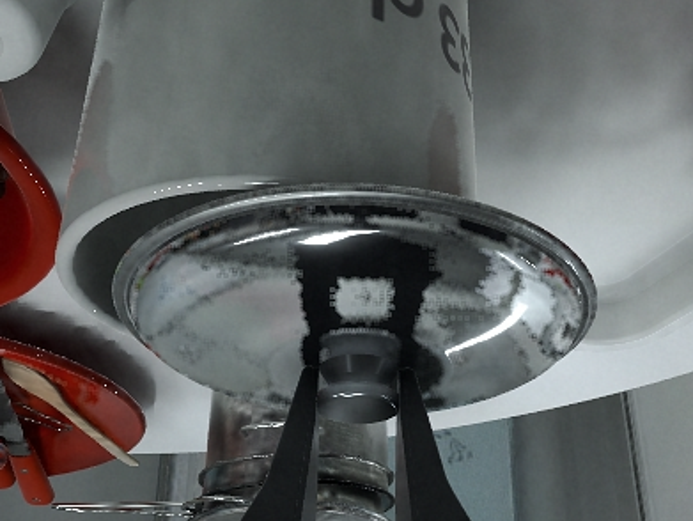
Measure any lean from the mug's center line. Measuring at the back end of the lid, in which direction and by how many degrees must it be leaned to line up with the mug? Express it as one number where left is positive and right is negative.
-1.9°
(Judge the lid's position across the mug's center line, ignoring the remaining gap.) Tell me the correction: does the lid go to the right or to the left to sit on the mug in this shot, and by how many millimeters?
To the left, 16.3 millimeters
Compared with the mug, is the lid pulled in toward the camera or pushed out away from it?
Pushed out
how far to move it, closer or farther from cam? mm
closer, 3.7 mm
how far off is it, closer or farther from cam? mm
farther, 3.7 mm
